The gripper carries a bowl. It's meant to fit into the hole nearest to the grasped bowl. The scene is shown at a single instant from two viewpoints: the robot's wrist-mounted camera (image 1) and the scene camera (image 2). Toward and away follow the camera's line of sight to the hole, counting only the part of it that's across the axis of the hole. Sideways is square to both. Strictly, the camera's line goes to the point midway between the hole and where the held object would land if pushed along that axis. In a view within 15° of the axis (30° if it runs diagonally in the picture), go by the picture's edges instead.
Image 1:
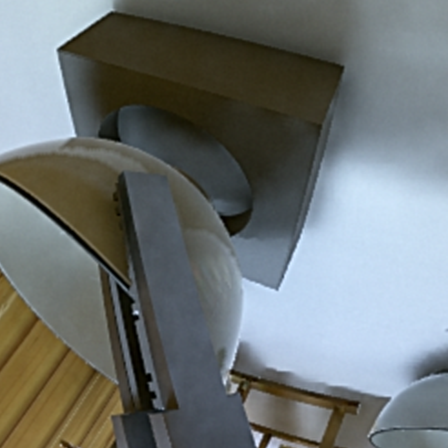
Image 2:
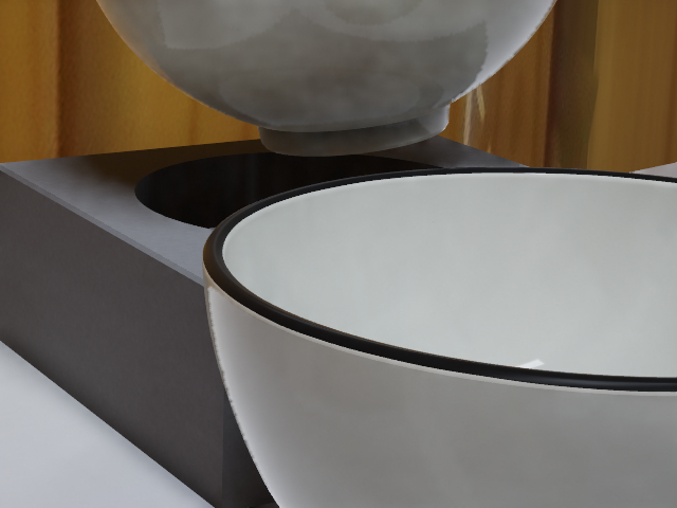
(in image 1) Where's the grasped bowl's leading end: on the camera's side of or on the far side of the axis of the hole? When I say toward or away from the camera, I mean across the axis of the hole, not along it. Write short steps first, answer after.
Image 1: leading end at (177, 203), hole at (169, 180)
Image 2: leading end at (355, 134), hole at (318, 192)
Let g be the gap along the axis, d the offset away from image 1's camera, and s the offset to the right in image 1
s ≈ 8.3 mm
In image 1 it looks 5.9 mm out along the axis: 0.82 g + 0.57 d - 0.02 s = 5.9
In image 2 it looks 12.8 mm out along the axis: 0.97 g - 0.24 d + 0.03 s = 12.8
Solving: g = 11.5 mm, d = -5.9 mm
Answer: camera's side
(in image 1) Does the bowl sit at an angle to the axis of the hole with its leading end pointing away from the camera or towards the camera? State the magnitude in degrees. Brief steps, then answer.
If it were straight, the bowl would be seen about 57° from end-on
It's seen about 56° from end-on
Its rear end leans 57 - 56 = 1° towards the camera, so its leading end points away from the camera
Answer: 1° away
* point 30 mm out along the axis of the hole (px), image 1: (133, 228)
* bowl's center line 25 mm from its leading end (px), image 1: (139, 241)
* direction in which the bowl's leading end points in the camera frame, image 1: [0.54, -0.47, 0.70]
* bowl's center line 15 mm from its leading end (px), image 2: (348, 66)
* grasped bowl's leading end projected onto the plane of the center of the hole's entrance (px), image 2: (353, 185)
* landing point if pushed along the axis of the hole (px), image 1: (189, 184)
